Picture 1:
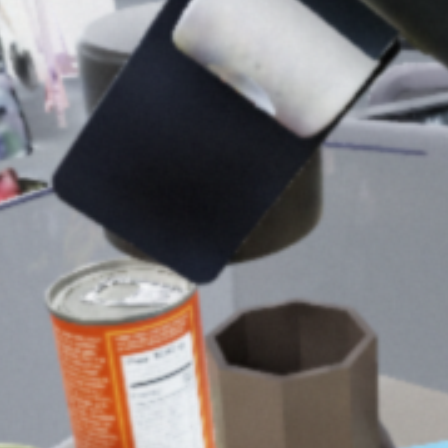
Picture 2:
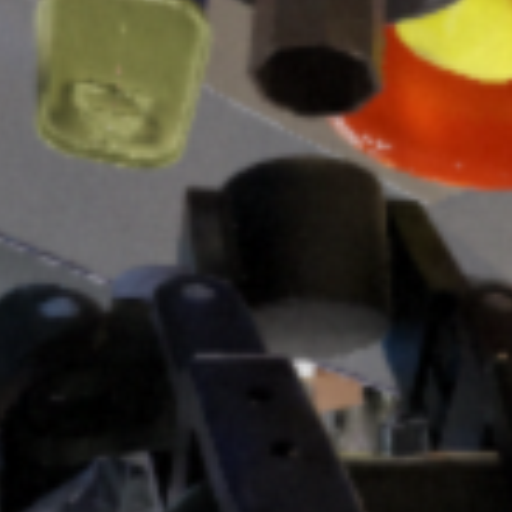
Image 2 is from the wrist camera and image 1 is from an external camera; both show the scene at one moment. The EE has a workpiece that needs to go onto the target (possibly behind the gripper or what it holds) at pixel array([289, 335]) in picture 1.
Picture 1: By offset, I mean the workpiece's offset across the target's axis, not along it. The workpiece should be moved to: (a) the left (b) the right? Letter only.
b
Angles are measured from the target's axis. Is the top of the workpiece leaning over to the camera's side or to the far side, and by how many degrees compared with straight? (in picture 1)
To the camera's side, 7 degrees.
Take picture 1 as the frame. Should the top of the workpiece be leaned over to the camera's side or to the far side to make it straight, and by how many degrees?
To the far side, 7 degrees.
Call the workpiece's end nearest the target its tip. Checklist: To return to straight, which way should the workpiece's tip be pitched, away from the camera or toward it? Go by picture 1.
The tip should be pitched 7° toward the camera.
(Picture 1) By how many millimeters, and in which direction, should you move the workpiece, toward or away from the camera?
1.9 mm toward the camera
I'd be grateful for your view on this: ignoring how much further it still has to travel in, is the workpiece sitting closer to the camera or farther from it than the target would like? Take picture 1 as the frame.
farther
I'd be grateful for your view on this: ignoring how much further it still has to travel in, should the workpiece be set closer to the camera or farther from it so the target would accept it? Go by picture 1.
closer
